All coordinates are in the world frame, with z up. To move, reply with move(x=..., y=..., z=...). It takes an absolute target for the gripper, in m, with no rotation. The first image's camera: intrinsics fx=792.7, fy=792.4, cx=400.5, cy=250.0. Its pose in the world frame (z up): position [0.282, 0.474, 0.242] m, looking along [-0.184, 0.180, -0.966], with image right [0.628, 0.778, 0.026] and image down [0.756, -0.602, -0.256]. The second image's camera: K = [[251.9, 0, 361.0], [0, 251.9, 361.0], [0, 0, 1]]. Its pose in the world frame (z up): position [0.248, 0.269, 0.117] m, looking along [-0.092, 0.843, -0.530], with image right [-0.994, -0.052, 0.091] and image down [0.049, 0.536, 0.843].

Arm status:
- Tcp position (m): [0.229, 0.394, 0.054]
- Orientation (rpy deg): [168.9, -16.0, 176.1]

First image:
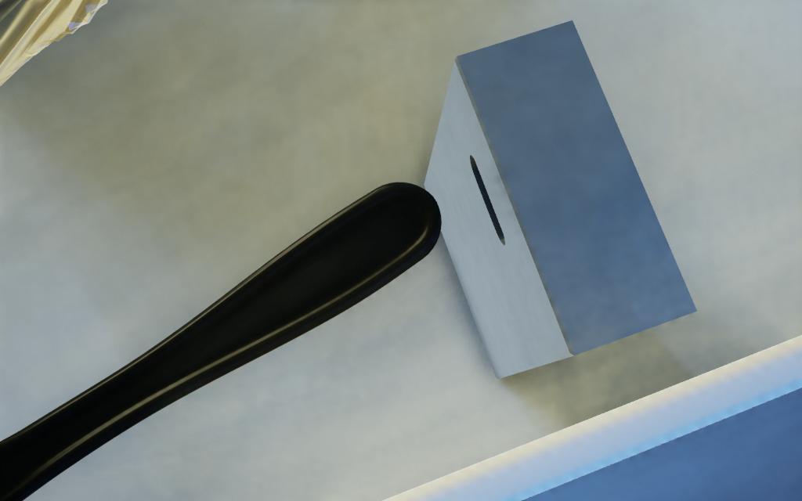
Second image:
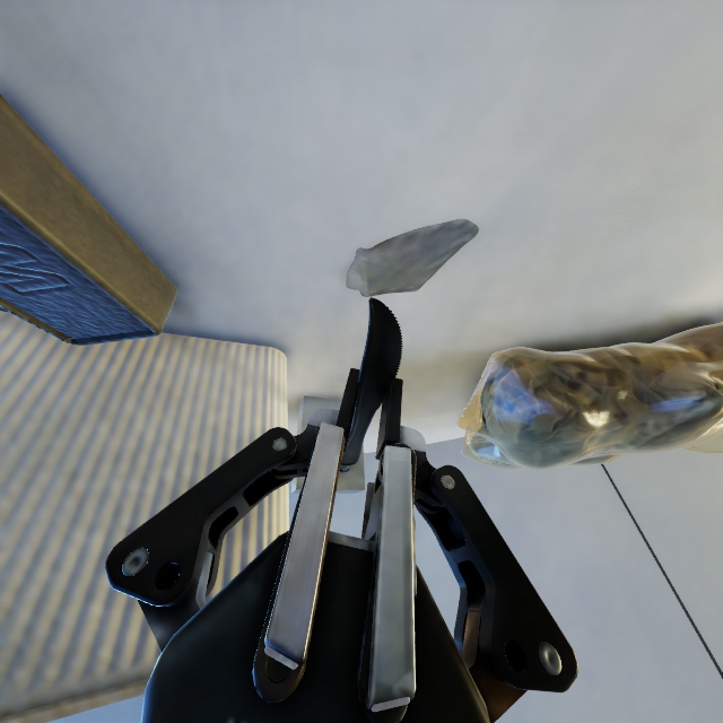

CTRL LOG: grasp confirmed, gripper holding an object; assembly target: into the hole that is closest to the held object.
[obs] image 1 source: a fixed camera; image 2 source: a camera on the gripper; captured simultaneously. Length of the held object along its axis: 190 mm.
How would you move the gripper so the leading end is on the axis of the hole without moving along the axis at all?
move(x=0.233, y=0.393, z=0.055)
